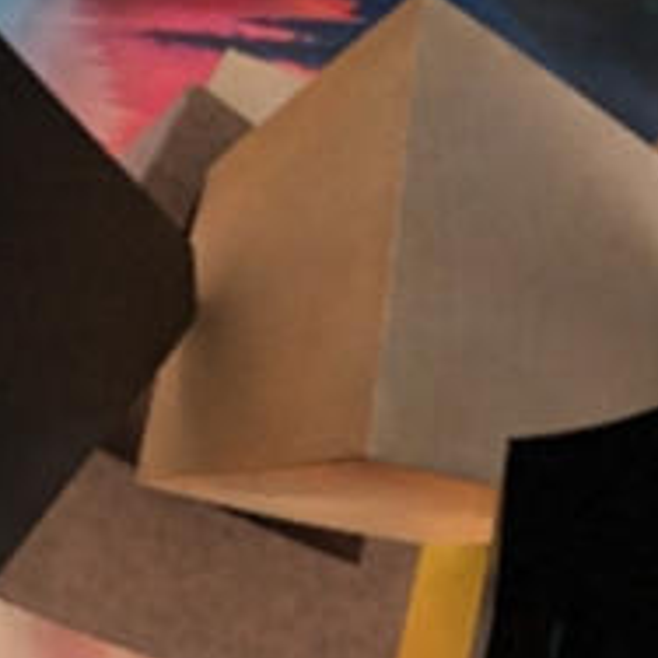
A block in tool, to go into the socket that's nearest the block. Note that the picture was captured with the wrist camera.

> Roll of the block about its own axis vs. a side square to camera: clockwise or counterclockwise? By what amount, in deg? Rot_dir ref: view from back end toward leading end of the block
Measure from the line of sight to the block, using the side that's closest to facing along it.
clockwise, 32°
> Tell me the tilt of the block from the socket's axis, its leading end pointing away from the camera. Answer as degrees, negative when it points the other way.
4
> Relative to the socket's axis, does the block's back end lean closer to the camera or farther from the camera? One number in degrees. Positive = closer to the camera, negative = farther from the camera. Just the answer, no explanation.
4
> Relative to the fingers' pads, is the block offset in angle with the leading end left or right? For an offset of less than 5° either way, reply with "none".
left
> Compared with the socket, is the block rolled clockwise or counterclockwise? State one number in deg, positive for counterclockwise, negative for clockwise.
10
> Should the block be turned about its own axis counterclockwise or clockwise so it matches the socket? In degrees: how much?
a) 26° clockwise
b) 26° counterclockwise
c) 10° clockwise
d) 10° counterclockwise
c
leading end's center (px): [319, 365]
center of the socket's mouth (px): [279, 376]
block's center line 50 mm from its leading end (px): [528, 293]
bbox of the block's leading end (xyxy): [134, 166, 451, 544]
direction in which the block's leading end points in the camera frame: [-0.60, 0.34, 0.72]
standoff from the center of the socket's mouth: 12.4 mm
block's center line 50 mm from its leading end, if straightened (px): [544, 288]
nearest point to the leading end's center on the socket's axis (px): [318, 364]
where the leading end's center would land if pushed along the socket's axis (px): [280, 377]
